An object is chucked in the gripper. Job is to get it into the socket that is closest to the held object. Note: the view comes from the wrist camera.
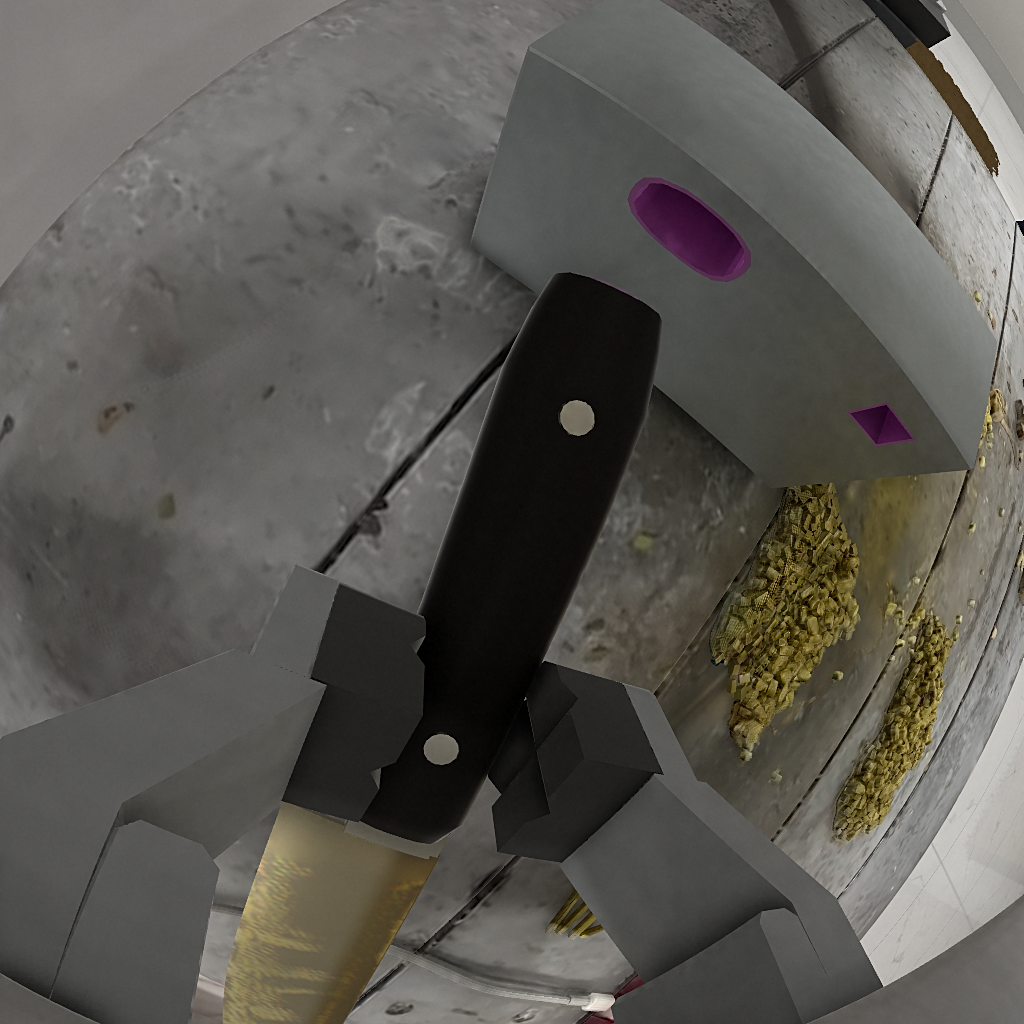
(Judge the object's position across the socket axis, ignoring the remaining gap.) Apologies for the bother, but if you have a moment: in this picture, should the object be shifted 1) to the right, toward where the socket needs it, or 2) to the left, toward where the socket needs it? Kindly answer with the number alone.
1
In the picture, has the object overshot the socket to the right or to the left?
It has overshot to the left.
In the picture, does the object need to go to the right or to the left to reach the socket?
It needs to go to the right.
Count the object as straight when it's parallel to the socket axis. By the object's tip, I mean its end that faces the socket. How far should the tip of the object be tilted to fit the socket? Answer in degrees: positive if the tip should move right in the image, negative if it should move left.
+12°
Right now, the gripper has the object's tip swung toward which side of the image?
Left
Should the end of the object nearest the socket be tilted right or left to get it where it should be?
right
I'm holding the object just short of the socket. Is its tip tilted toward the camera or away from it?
Toward the camera.
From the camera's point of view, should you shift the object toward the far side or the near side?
The far side
